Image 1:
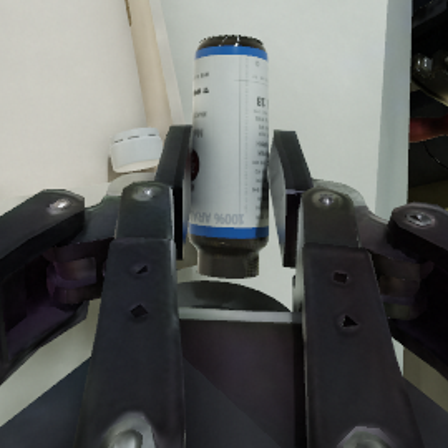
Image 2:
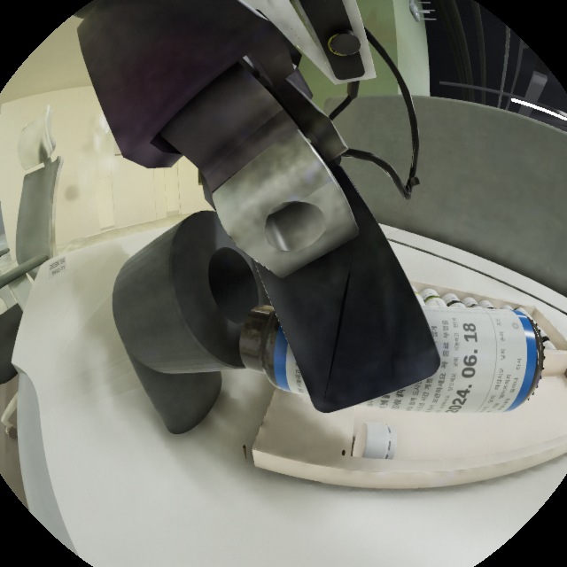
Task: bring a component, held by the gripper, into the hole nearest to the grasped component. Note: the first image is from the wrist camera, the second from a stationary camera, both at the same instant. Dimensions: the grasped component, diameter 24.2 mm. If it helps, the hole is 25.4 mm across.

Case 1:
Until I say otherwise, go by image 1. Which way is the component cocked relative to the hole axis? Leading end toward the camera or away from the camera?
Toward
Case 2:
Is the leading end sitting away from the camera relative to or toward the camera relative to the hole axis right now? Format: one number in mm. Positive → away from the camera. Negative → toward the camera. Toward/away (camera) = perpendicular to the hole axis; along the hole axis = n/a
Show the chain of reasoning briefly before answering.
Image 1: leading end at (228, 272), hole at (209, 333)
Image 2: leading end at (258, 337), hole at (236, 285)
Let g be the gap along the axis, d the offset away from image 1's camera, and s the offset to the right in image 1
s ≈ 5.0 mm
In image 1 it looks 15.7 mm out along the axis: 0.82 g + 0.57 d - 0.01 s = 15.7
In image 2 it looks 15.5 mm across the axis (down is positive): 0.97 d - 0.25 s = 15.5
Solving: g = 7.2 mm, d = 17.3 mm
Final answer: 17.3
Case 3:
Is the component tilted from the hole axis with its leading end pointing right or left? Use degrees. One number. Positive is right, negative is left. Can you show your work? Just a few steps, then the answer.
Leading end at (228, 272)
50 mm back along its center line: (230, 103)
If it were straight, that would be at (231, 104)
The difference has a component of 0.3 px right
At about 3.3 px/mm, that's 0.3 / 3.3 = 0.1 mm
Its back end leans asin(0.1 / 50) = 0° that way
Final answer: 0
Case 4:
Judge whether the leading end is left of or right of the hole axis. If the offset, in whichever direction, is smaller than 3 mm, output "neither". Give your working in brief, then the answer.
Leading end at (228, 272), hole at (209, 333)
Gap along the axis ≈ 7.3 mm
Pushed straight in, it lands at (227, 296)
Its miss has a component of 17.8 px right
Scale that way ≈ 3.59 px/mm
Offset = 17.8 / 3.59 = 5.0 mm
Final answer: Right
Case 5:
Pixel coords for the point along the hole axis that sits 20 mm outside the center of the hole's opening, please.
(210, 259)
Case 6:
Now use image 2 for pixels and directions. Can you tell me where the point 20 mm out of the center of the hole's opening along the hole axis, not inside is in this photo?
(293, 265)
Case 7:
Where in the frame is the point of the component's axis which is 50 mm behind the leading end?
(453, 360)
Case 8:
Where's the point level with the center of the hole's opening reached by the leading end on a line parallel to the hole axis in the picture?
(238, 341)
